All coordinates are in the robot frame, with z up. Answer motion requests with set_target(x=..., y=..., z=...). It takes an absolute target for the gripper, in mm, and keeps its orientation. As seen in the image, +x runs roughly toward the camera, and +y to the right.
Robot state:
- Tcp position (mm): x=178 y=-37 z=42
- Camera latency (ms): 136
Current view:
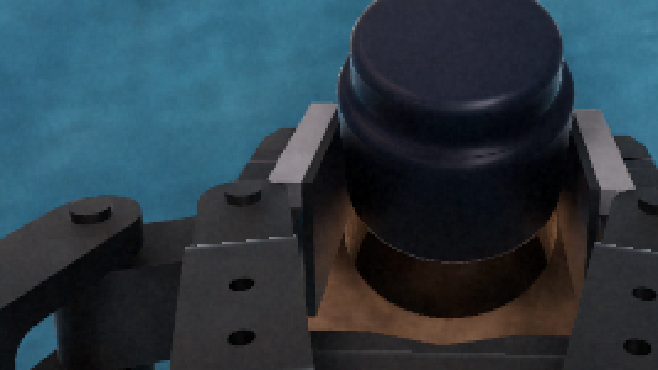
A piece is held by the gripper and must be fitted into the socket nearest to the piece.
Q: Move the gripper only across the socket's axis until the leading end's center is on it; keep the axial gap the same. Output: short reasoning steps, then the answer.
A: Now at x=178 y=-37 z=42
Move by x=2 y=-1 z=0
x: 178 + 2 = 180
y: -37 - 1 = -38
z: 42 + 0 = 42
Answer: set_target(x=180, y=-38, z=42)
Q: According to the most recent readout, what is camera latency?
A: 136 ms
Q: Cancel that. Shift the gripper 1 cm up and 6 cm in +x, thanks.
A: set_target(x=238, y=-37, z=52)
